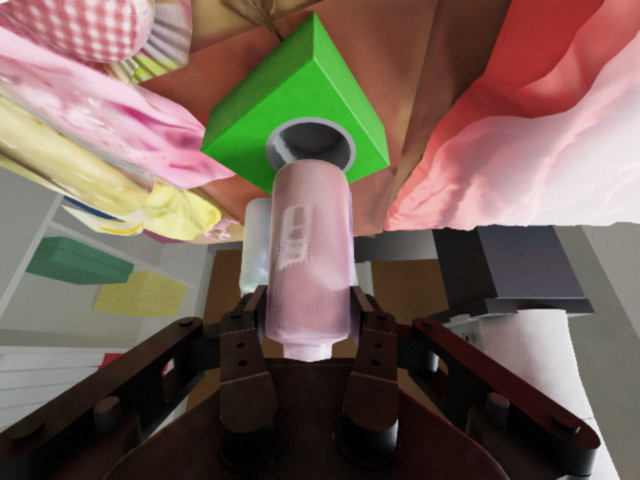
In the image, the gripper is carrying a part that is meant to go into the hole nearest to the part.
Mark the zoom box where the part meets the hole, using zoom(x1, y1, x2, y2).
zoom(160, 70, 510, 420)
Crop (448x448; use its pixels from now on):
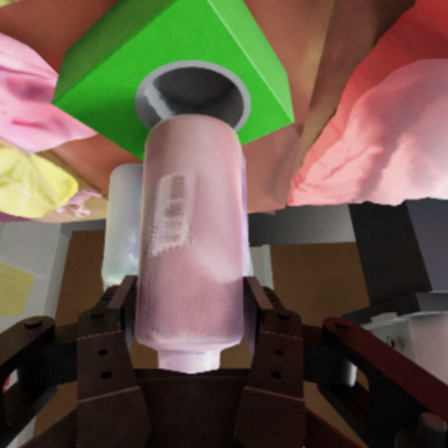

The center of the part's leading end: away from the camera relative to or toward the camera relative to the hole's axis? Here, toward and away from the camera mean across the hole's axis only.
away

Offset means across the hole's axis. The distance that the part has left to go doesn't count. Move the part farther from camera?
No
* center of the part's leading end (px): [193, 143]
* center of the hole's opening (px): [193, 110]
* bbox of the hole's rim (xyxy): [141, 67, 243, 142]
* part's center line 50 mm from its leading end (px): [191, 223]
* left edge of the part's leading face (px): [147, 142]
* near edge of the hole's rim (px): [193, 66]
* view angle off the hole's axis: 46 degrees
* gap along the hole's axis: 13.0 mm
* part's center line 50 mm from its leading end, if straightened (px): [192, 222]
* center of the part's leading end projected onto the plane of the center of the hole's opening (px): [193, 126]
